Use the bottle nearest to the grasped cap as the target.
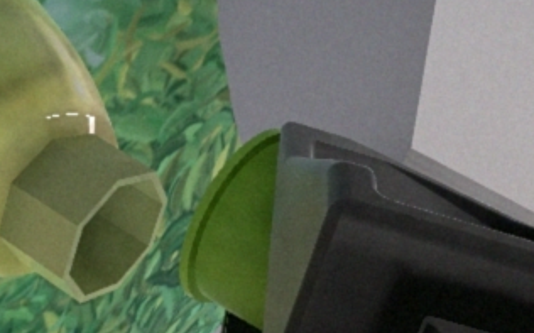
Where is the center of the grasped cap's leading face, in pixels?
[240, 215]

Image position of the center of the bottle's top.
[118, 237]

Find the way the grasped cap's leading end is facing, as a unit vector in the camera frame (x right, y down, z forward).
[-0.81, -0.47, 0.34]

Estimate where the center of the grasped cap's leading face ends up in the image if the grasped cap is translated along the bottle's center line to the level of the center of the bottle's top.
[163, 169]

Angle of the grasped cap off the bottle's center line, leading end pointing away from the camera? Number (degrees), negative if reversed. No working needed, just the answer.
0.9

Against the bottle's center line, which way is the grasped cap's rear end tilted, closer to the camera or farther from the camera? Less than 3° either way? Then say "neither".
neither

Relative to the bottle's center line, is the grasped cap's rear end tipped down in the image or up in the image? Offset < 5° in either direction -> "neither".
neither

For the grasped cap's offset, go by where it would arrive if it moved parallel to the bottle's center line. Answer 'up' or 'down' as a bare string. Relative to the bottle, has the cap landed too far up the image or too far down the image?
up

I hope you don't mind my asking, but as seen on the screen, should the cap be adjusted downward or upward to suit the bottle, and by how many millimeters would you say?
Downward, 14.6 mm
